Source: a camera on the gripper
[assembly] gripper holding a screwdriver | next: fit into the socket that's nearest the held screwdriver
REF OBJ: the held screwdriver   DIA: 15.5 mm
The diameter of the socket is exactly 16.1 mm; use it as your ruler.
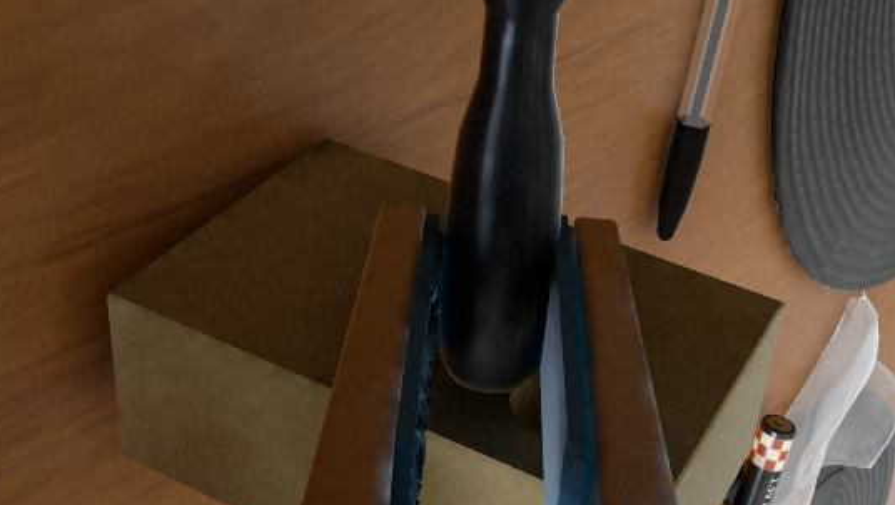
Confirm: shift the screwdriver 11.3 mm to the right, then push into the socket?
Not yet. Tilt the screwdriver's rear end 9 deg toward the viewer, pivoting on its leading end. Then make that move, and guide it straight in.
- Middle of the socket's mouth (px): [567, 402]
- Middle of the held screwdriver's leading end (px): [489, 377]
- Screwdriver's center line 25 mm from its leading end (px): [503, 216]
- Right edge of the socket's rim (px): [624, 408]
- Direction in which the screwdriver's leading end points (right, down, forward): [-0.10, 0.92, 0.37]
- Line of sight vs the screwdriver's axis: 59 deg
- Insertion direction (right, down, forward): [-0.11, 0.85, 0.52]
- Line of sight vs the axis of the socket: 48 deg
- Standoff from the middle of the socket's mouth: 2.8 mm
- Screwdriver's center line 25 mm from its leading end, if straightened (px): [503, 231]
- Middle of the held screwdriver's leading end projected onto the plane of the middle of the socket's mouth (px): [488, 392]
